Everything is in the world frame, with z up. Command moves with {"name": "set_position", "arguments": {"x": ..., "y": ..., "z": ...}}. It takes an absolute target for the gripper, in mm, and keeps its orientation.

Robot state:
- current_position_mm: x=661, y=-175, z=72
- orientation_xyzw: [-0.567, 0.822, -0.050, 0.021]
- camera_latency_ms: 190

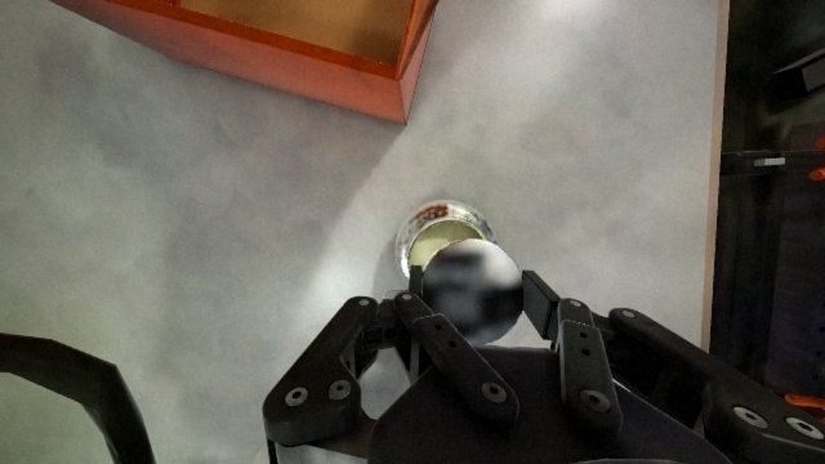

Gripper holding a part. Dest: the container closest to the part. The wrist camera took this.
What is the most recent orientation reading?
[-0.567, 0.822, -0.050, 0.021]
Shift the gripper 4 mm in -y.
{"name": "set_position", "arguments": {"x": 661, "y": -179, "z": 72}}
